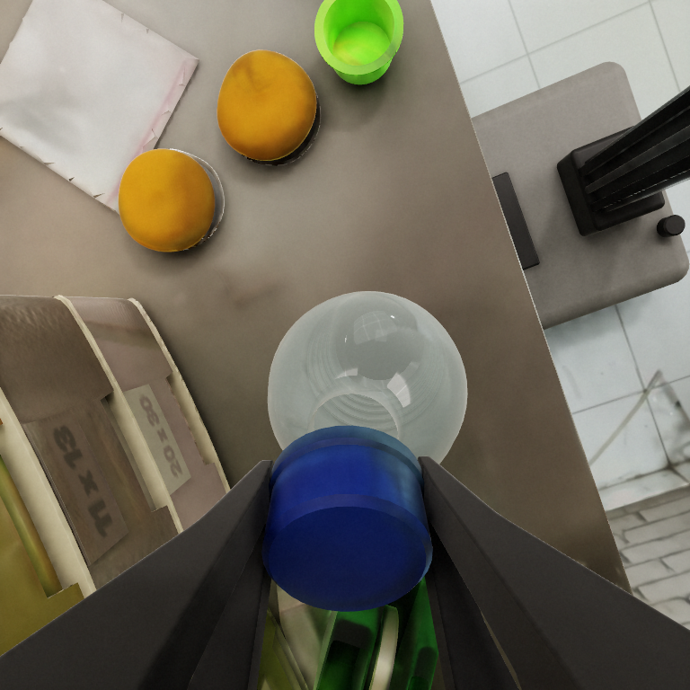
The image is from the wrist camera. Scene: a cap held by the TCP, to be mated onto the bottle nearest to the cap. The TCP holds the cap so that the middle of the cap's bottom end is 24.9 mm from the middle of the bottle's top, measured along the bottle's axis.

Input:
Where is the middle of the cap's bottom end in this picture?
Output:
[346, 486]
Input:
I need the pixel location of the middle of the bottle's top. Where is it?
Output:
[352, 439]
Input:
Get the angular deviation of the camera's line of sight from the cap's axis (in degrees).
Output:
44.8°
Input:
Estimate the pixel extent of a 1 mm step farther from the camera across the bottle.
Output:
3.4
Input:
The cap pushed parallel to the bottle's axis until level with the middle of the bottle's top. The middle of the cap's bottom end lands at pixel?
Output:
[354, 452]
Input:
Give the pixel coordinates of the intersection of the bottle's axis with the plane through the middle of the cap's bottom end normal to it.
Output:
[343, 470]
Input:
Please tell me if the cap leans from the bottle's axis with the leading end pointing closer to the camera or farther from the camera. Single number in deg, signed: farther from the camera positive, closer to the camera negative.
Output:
-21.1
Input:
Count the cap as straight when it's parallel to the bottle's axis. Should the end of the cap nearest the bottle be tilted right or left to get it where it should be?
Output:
right
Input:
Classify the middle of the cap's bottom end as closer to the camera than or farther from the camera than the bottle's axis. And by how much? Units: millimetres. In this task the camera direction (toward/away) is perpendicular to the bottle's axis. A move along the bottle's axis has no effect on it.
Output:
farther, 4 mm
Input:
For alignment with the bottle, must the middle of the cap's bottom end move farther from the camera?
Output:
no
